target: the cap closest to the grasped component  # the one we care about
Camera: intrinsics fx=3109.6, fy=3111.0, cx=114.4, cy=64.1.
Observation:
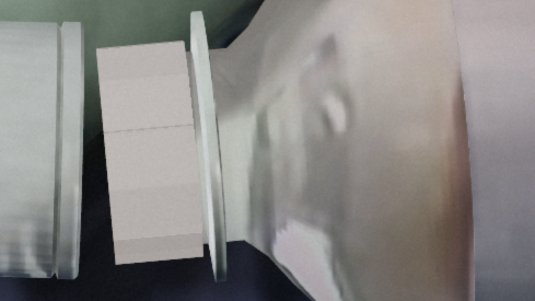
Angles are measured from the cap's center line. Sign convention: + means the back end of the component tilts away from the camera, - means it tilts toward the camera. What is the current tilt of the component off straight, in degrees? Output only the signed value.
-2

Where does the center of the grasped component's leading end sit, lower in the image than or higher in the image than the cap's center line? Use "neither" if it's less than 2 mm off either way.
neither

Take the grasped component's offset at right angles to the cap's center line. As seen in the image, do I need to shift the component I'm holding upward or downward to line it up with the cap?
upward

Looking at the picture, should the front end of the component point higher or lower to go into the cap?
higher

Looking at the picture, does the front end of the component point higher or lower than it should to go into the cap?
lower

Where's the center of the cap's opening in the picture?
(80, 150)

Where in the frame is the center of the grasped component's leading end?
(105, 155)

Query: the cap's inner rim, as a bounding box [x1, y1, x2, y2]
[77, 36, 83, 264]

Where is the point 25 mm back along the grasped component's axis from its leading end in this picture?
(271, 140)

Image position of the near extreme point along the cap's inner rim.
(82, 150)

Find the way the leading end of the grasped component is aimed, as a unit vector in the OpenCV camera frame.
[-1.00, 0.09, 0.00]

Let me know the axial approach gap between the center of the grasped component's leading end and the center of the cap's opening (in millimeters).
3.8 mm

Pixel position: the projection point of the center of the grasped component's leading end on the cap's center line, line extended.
(105, 150)

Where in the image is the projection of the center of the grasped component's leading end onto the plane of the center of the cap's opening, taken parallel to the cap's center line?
(80, 155)
